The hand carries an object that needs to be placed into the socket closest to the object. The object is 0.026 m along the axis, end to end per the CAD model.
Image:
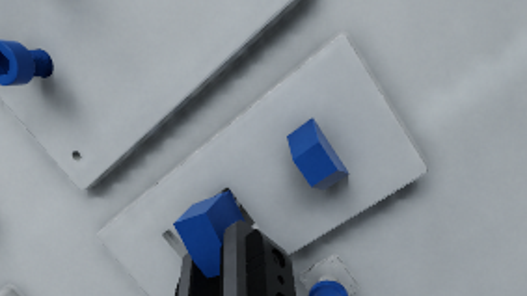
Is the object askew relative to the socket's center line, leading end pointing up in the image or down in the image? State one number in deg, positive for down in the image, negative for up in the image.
-5
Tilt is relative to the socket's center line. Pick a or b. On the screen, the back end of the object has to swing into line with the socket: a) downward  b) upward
b
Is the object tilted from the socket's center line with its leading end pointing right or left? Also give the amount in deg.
Right, 4°
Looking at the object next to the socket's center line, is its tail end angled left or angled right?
Left
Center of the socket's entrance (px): [232, 214]
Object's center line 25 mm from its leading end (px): [205, 246]
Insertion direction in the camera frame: [0.21, -0.41, 0.89]
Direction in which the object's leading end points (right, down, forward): [0.28, -0.49, 0.83]
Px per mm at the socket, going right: 2.7
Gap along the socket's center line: 0.9 mm
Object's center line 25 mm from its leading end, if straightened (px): [210, 240]
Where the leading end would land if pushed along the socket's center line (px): [231, 213]
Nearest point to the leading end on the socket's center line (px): [232, 214]
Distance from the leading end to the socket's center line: 0.6 mm
